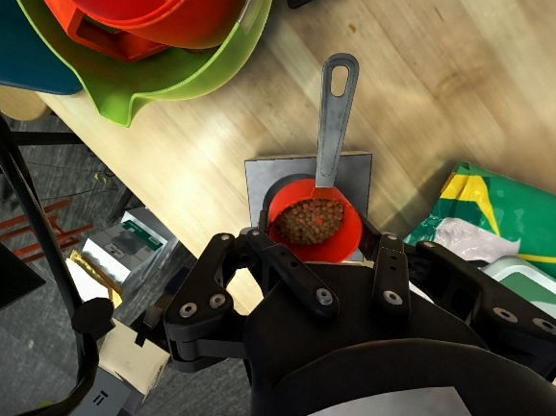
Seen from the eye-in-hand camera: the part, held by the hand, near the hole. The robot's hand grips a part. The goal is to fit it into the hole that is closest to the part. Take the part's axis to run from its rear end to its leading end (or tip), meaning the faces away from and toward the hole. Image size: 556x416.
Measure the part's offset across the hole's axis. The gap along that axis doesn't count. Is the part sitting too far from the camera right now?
No

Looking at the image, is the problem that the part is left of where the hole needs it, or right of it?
It's right of it.

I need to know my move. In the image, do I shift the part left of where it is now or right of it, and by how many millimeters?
Left of it, 6 mm

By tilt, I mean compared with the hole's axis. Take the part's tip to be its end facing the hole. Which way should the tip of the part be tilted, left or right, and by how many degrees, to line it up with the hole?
Right, 9 degrees

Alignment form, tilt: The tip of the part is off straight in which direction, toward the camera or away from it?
The tip is off straight by 10° toward the camera.
